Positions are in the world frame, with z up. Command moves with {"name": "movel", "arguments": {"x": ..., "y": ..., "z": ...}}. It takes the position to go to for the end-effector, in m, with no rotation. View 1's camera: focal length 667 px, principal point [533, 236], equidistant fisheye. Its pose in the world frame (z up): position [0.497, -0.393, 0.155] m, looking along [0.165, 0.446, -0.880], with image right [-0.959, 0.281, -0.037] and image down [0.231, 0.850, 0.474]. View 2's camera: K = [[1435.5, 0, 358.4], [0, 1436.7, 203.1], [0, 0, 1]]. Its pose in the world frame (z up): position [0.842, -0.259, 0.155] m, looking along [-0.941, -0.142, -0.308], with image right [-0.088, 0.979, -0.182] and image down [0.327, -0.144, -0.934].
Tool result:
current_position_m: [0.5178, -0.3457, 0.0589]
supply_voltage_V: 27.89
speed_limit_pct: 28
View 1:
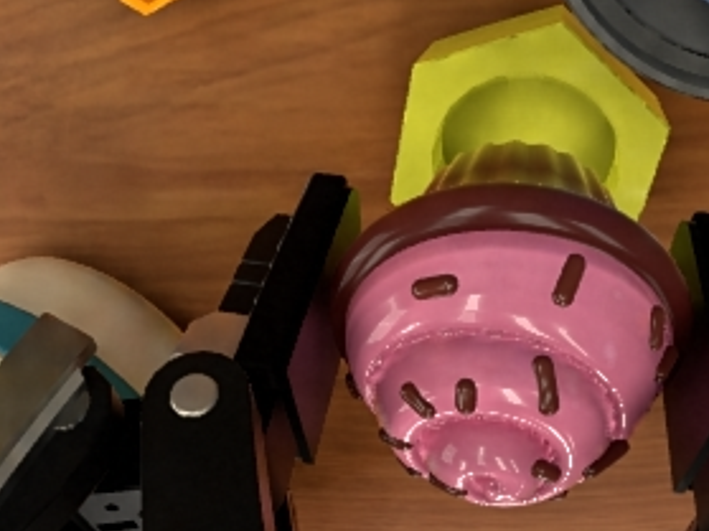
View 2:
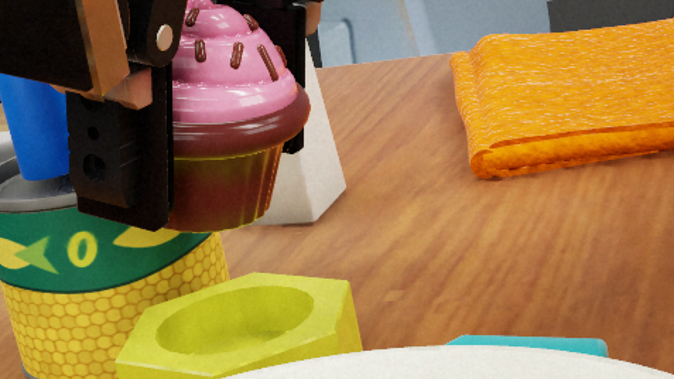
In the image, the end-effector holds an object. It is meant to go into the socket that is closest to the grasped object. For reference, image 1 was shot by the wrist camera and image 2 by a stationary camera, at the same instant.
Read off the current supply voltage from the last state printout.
27.89 V
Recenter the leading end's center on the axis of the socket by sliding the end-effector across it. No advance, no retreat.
{"name": "movel", "arguments": {"x": 0.5186, "y": -0.3436, "z": 0.0589}}
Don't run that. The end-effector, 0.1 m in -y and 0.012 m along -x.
{"name": "movel", "arguments": {"x": 0.5058, "y": -0.4457, "z": 0.0589}}
